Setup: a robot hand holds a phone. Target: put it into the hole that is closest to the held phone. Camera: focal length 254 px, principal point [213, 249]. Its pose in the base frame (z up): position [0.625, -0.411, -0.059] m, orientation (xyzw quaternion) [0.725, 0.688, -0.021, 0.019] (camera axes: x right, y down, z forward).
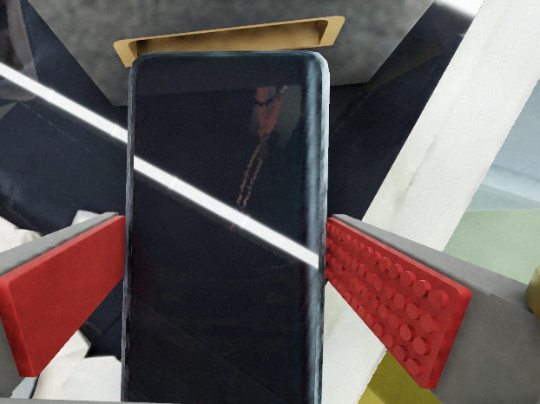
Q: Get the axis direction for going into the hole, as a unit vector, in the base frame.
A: [-1.00, 0.00, 0.00]
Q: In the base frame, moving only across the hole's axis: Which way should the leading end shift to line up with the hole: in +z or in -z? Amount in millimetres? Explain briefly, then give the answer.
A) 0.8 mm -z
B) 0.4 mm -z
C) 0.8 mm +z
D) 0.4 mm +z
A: Move right ≈ -0.3 mm, along [0.00, 1.00, 0.04]
Move away from the camera ≈ 0.8 mm, along [0.00, 0.04, -1.00]
z: -0.3 × 0.04 + 0.8 × -1.0 = -0.8 mm
So: A
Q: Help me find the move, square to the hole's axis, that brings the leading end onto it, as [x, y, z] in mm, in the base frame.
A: [0.0, -0.3, -0.8]
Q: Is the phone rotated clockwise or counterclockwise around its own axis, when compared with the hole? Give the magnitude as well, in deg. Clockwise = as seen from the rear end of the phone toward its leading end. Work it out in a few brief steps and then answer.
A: Across its leading end, its midline runs from [143, 60] to [314, 58]
Matched to the hole, that would run from [143, 62] to [315, 56]
So it's rolled about 1° clockwise
So: clockwise, 1°
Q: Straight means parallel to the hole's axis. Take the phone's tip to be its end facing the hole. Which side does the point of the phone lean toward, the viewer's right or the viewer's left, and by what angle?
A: The viewer's right, 4°
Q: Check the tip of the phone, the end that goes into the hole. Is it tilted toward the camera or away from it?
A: Away from it
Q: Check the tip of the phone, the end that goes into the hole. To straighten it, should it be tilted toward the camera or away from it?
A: Toward the camera
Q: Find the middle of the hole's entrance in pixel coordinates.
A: [225, 43]
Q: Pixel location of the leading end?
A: [227, 59]
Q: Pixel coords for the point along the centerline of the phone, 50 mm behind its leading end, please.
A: [225, 181]
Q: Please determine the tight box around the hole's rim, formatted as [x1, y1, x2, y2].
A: [126, 18, 330, 64]
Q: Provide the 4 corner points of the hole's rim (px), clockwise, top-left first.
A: [126, 41], [330, 18], [318, 45], [137, 64]
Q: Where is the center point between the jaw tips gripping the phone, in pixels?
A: [223, 237]
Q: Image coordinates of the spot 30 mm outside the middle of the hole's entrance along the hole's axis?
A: [230, 117]
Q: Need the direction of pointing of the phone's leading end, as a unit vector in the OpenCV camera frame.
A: [0.02, -1.00, 0.05]
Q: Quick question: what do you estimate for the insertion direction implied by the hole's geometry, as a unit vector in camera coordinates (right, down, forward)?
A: [-0.05, -1.00, 0.00]
